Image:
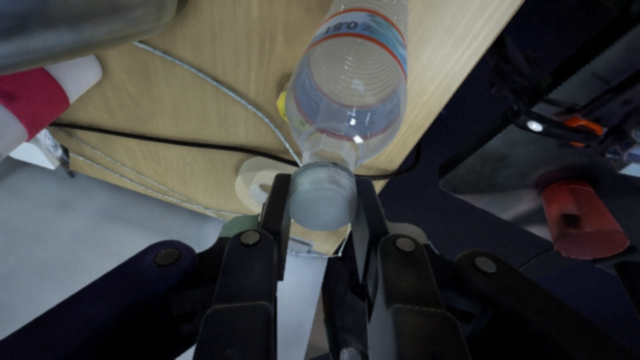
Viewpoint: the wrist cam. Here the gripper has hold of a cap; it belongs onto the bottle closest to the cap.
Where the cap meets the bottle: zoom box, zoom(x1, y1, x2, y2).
zoom(260, 130, 360, 230)
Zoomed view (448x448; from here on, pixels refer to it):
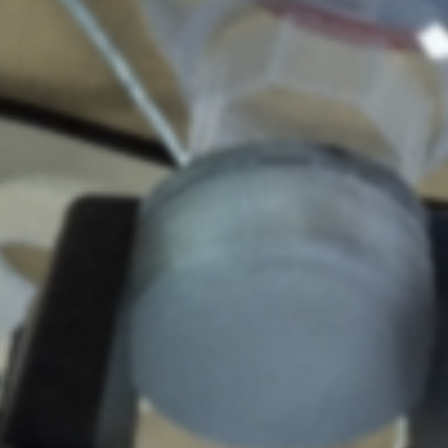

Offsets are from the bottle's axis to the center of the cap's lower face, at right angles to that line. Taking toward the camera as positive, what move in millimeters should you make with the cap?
3 mm

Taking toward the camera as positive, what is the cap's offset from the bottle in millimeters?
-3 mm

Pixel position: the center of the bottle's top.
(300, 167)

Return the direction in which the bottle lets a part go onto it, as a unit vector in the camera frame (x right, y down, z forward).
[0.22, -0.74, 0.64]

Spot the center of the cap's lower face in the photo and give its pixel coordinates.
(281, 260)

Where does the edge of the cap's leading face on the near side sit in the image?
(310, 138)

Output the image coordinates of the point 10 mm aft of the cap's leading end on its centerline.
(282, 340)

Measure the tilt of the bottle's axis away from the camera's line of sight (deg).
47

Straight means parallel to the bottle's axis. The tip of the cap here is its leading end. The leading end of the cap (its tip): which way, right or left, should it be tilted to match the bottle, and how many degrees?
Right, 11°

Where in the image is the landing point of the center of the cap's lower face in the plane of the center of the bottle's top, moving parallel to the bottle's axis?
(301, 190)

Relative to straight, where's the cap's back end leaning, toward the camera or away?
It's leaning toward the camera.

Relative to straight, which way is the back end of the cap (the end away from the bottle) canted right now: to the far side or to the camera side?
Camera side

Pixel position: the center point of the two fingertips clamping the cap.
(279, 296)

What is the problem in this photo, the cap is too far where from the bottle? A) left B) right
B

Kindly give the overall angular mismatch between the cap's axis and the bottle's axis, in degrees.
14
